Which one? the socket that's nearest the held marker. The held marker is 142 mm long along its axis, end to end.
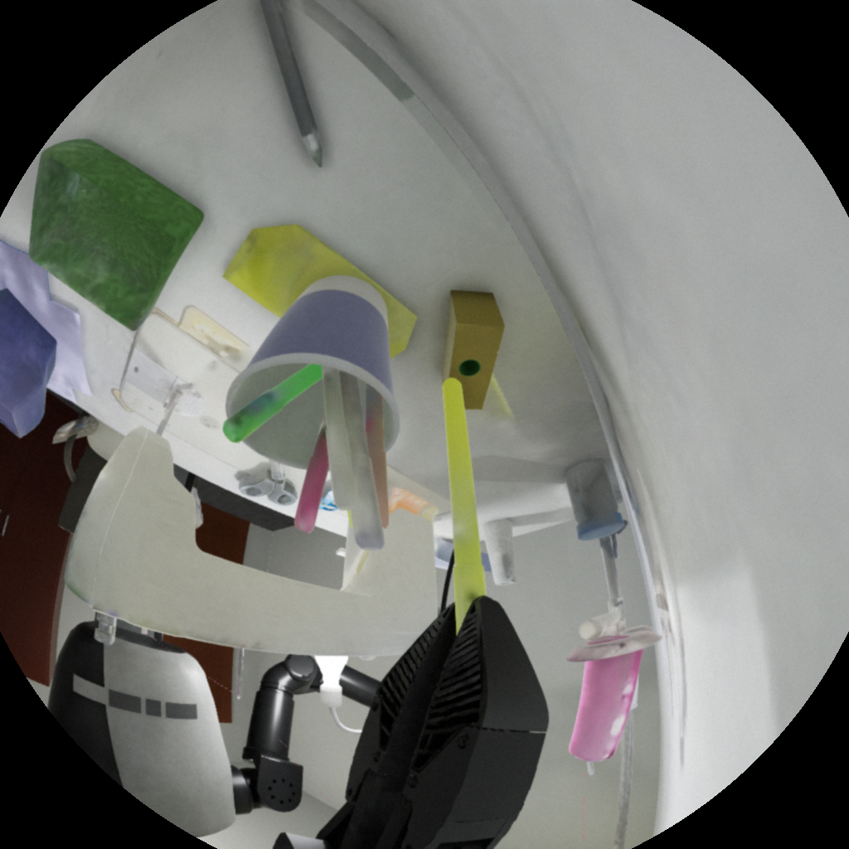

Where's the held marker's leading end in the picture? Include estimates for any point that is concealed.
(451, 382)
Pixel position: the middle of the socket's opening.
(469, 368)
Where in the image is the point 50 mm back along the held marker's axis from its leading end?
(458, 458)
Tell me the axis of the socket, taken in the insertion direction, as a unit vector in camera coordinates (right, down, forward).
[-0.03, -0.80, 0.59]
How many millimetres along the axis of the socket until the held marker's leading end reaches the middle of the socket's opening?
21.2 mm
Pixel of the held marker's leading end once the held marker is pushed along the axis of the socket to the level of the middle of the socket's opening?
(448, 357)
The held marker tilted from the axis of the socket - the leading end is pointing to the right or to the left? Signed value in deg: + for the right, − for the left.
0
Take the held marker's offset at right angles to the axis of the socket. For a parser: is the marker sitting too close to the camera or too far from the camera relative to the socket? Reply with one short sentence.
It is too close to the camera.
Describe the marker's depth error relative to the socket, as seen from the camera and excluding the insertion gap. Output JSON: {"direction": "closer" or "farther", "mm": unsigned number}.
{"direction": "closer", "mm": 11.6}
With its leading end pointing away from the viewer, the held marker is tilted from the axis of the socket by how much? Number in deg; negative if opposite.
1
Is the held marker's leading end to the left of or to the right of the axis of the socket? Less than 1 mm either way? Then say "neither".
left
